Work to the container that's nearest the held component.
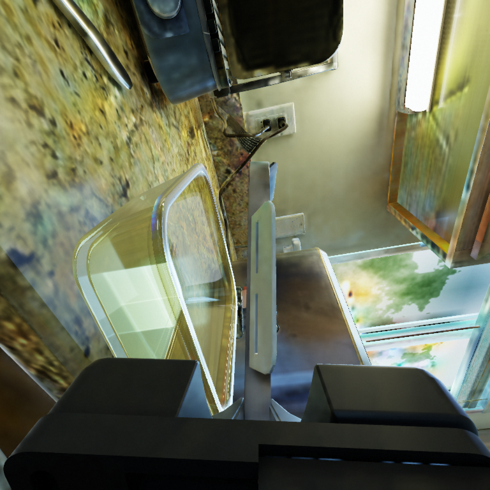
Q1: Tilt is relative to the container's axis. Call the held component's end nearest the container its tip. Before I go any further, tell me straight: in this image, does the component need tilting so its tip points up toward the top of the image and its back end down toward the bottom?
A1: No

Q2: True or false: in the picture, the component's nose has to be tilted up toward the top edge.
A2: False

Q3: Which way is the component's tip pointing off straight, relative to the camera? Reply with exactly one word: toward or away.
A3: toward

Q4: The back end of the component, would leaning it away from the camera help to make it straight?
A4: No

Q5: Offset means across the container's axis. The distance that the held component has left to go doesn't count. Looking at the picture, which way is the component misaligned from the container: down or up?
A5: Down

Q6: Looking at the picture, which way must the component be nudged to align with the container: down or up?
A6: Up
